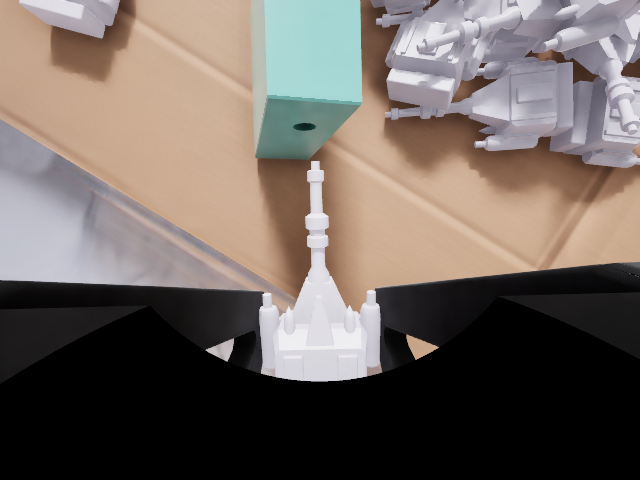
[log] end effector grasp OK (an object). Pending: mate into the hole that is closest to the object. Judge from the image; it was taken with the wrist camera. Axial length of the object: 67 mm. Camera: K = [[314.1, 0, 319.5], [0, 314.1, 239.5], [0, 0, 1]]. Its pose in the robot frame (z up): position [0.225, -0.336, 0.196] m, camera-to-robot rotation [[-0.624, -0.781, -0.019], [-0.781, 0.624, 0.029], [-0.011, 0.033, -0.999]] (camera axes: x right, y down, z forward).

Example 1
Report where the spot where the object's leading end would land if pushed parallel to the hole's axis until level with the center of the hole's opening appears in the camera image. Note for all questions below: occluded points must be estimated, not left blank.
x=313, y=115
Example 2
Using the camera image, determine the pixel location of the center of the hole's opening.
x=304, y=127
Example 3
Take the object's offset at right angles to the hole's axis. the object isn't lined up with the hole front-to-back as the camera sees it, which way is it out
forward, toward the camera
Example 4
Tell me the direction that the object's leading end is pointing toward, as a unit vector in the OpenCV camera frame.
[-0.03, -0.98, -0.22]
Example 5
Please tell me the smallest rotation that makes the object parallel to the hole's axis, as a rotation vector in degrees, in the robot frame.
[6, 8, 0]
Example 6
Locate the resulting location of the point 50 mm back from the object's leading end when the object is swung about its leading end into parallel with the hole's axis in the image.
x=320, y=351
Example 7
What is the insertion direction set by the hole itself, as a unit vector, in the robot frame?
[0.80, -0.60, 0.00]
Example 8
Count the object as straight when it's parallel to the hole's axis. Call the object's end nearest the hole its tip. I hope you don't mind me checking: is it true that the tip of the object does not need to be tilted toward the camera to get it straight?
Yes
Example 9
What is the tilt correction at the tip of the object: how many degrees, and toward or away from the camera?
11° away from the camera
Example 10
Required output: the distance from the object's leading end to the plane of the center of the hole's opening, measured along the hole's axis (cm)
1.2 cm
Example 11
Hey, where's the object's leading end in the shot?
x=315, y=161
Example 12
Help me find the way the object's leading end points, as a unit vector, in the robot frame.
[0.78, -0.59, 0.18]
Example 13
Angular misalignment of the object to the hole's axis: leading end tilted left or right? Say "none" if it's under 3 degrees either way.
none
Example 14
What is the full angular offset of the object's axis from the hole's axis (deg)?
11 degrees
